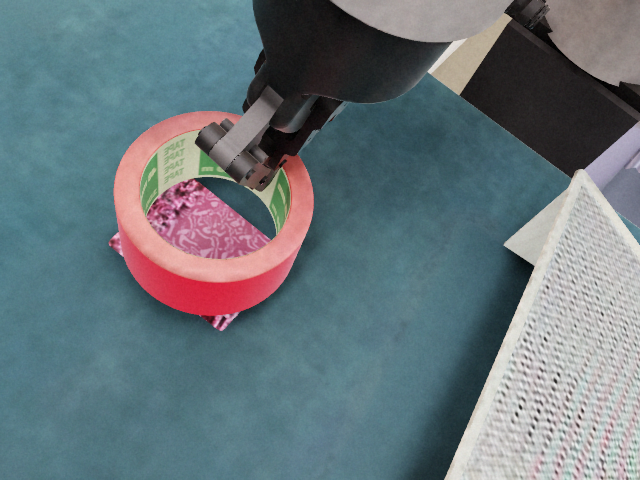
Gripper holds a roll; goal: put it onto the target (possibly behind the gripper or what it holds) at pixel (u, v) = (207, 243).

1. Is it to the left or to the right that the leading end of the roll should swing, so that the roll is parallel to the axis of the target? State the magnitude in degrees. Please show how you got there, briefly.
Leading end at (211, 233)
30 mm back along its center line: (215, 208)
If it were straight, that would be at (215, 208)
The difference has a component of 0.8 px to the left
At about 1.9 px/mm, that's 0.8 / 1.9 = 0.4 mm
Its tail end leans asin(0.4 / 30) = 1° that way, so its leading end points to the right
Answer: Left, 1°
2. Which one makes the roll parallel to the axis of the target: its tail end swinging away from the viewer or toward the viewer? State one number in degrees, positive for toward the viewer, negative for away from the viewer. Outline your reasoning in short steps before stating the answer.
If it were straight, the roll would be seen about 27° from end-on
It's seen about 27° from end-on
Its tail end leans 27 - 27 = 0°
Answer: 0
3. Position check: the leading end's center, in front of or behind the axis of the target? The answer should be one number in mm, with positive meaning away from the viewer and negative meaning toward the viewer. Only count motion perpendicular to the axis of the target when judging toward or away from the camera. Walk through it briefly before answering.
Leading end at (211, 233), target at (207, 243)
Gap along the axis ≈ 19.2 mm
Pushed straight on, it lands at (209, 247)
Its miss has a component of 3.8 px toward the viewer
Scale that way ≈ 1.49 px/mm
Offset = 3.8 / 1.49 = 2.6 mm
Answer: -2.6
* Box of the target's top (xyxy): [118, 171, 291, 322]
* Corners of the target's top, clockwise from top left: (118, 230), (186, 171), (291, 256), (231, 322)
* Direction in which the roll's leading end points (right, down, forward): [-0.22, 0.44, 0.87]
